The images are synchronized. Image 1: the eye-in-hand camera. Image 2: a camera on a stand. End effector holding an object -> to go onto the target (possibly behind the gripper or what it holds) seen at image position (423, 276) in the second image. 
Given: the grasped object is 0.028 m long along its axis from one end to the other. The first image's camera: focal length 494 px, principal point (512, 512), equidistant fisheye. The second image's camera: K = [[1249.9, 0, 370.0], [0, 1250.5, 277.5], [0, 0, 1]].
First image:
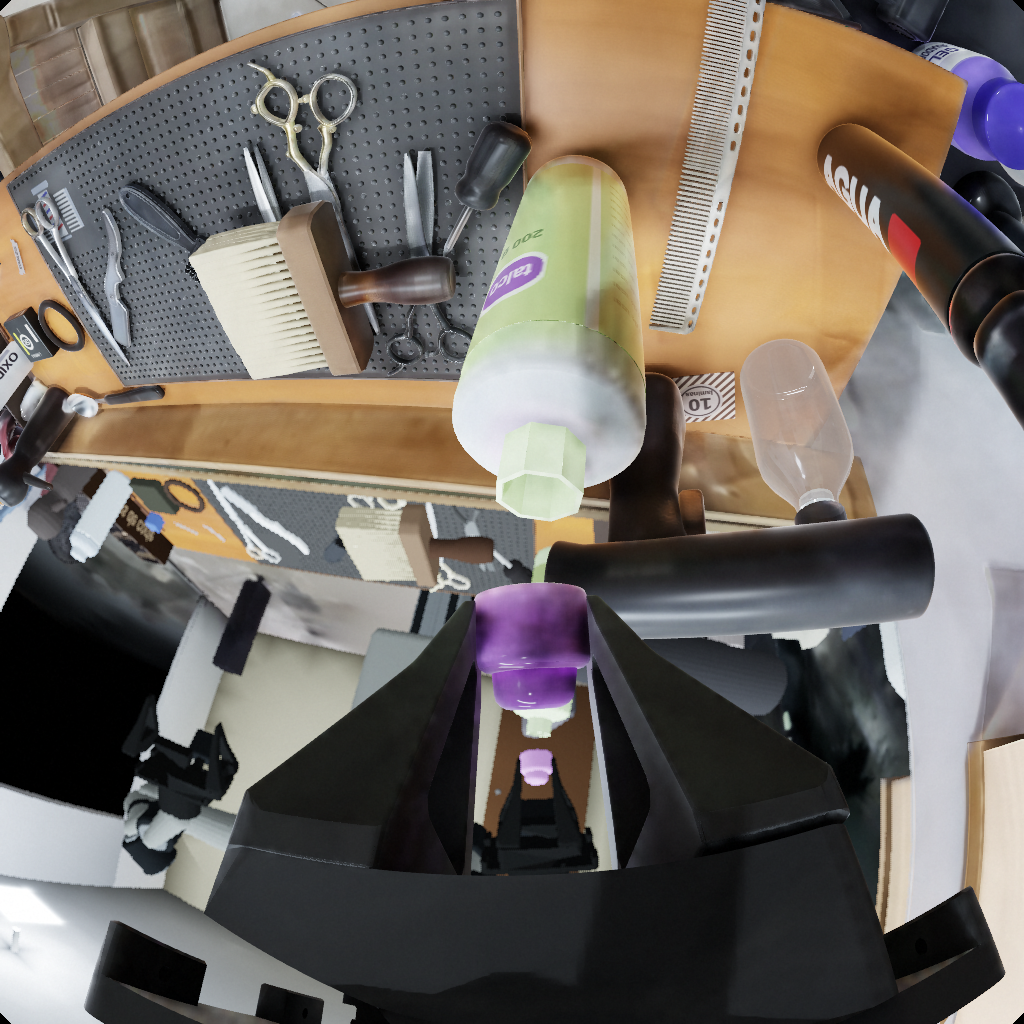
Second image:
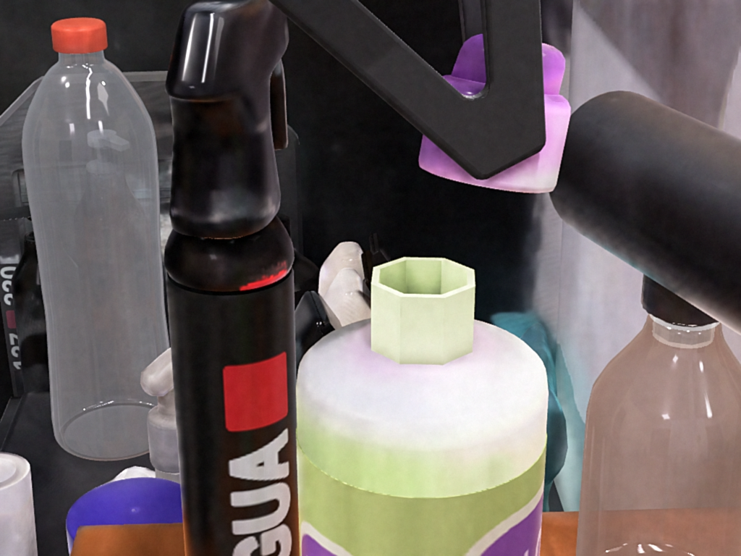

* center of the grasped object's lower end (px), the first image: (529, 595)
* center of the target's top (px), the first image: (538, 497)
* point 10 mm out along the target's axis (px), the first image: (533, 533)
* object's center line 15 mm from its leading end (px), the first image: (533, 656)
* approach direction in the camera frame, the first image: [0.14, -0.84, 0.53]
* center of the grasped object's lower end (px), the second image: (485, 179)
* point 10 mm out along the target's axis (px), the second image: (424, 230)
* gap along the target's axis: 20.5 mm
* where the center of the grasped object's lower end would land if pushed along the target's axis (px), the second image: (482, 274)
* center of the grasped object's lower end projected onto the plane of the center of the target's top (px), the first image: (539, 523)
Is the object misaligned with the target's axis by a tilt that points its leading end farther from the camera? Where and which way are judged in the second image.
no
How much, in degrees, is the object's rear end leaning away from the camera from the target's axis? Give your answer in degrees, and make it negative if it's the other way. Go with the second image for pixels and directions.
12
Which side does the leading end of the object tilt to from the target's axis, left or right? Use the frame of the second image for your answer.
left
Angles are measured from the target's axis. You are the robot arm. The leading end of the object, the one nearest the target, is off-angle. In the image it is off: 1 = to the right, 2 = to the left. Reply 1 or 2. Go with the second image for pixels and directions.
2
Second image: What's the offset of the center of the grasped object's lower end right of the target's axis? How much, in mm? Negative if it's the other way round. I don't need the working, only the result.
12.0
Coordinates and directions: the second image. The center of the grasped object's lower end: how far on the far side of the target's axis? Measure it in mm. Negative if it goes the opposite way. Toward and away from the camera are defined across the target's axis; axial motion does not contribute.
1.7
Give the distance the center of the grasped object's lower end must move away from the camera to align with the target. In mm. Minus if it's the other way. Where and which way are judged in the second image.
-1.7
